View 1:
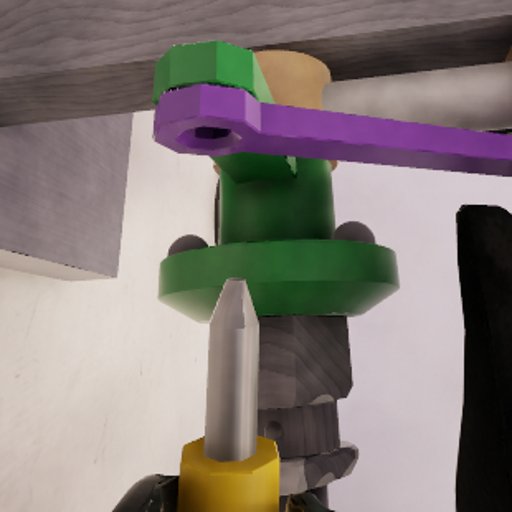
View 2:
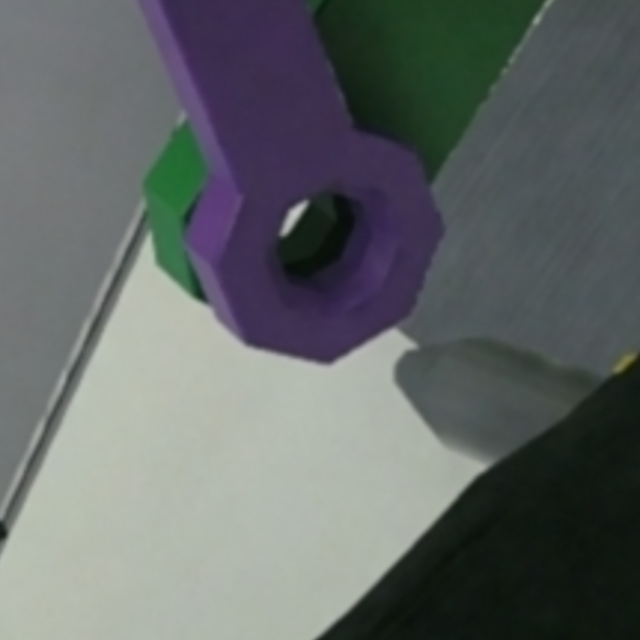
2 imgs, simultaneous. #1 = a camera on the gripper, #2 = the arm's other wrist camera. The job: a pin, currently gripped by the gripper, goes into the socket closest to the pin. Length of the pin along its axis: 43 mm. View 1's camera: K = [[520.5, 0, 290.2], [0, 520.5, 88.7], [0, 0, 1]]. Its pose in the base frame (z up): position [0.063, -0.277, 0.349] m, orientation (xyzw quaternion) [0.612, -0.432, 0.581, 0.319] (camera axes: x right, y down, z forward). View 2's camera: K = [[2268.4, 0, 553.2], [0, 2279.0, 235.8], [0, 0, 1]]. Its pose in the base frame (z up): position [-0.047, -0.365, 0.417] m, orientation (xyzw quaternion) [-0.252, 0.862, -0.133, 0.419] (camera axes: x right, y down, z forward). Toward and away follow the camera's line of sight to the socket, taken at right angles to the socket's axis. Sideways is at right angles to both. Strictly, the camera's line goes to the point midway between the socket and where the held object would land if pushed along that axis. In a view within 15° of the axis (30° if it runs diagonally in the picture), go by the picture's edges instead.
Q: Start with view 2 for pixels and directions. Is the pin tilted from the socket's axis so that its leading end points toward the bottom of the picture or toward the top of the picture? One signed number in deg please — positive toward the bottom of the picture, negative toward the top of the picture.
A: +11

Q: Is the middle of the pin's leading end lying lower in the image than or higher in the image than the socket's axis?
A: lower

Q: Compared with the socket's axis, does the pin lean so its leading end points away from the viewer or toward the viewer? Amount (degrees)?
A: toward, 4°

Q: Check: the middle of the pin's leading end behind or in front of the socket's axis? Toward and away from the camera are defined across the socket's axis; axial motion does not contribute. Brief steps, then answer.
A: View 2: leading end at [408, 369], socket at [332, 248]
View 1: leading end at [235, 278], socket at [208, 138]
Let g be the gap along the axis, d the offset away from view 2's camera, and s the offset downward in view 2
s ≈ 3.5 mm
In view 2 it looks 8.6 mm out along the axis: 0.56 g + 0.83 d - 0.02 s = 8.6
In view 1 it looks 20.4 mm out along the axis: 0.94 g + 0.08 d - 0.34 s = 20.4
Solving: g = 23.4 mm, d = -5.4 mm
So: in front

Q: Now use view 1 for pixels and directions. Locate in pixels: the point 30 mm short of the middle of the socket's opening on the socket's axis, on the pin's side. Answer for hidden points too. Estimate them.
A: [203, 329]

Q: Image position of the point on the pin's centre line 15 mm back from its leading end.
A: [231, 392]

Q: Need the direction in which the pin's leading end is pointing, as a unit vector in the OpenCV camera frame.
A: [0.01, -0.97, 0.25]

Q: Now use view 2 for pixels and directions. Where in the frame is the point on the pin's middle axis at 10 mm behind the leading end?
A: [508, 407]

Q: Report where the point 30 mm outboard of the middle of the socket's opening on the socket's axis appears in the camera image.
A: [542, 403]

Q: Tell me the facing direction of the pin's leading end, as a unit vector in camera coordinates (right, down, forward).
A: [-0.67, -0.20, 0.72]

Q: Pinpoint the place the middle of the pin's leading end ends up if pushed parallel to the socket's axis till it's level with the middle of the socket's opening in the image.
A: [255, 249]

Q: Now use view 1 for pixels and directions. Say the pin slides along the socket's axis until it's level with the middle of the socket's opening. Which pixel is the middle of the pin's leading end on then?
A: [236, 129]
